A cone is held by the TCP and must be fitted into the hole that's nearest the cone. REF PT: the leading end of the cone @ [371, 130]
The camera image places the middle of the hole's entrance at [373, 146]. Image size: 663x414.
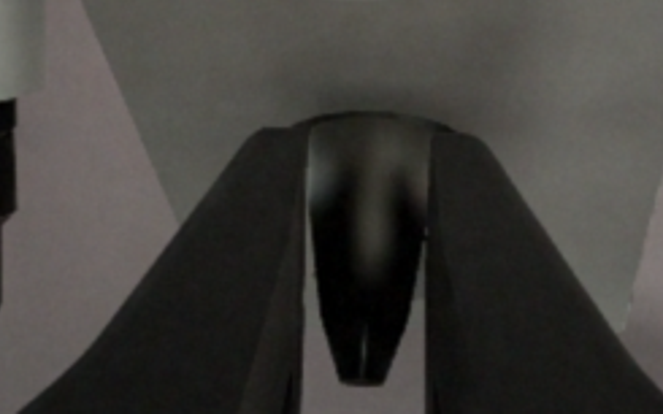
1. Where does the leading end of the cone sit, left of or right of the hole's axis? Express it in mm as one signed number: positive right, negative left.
-0.2
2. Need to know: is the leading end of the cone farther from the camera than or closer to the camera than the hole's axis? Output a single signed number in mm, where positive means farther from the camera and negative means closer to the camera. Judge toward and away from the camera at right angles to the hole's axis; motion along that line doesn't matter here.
-5.2
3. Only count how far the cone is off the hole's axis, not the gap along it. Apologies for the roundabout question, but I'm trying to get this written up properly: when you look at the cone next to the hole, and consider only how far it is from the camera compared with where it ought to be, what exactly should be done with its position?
Move it farther from the camera
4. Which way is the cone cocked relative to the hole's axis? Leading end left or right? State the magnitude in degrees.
0 deg
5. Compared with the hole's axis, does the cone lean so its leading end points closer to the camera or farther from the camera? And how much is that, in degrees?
5 deg closer
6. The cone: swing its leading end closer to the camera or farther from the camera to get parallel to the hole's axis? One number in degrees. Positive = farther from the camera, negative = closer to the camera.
5
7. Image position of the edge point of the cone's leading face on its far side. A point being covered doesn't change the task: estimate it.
[370, 148]
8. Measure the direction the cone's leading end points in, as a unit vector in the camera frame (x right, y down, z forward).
[0.04, -0.91, 0.41]
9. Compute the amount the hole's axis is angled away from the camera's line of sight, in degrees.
69
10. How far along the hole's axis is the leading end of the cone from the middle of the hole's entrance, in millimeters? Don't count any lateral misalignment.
0.9 mm
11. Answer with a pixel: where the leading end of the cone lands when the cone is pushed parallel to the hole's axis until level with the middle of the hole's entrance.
[371, 118]
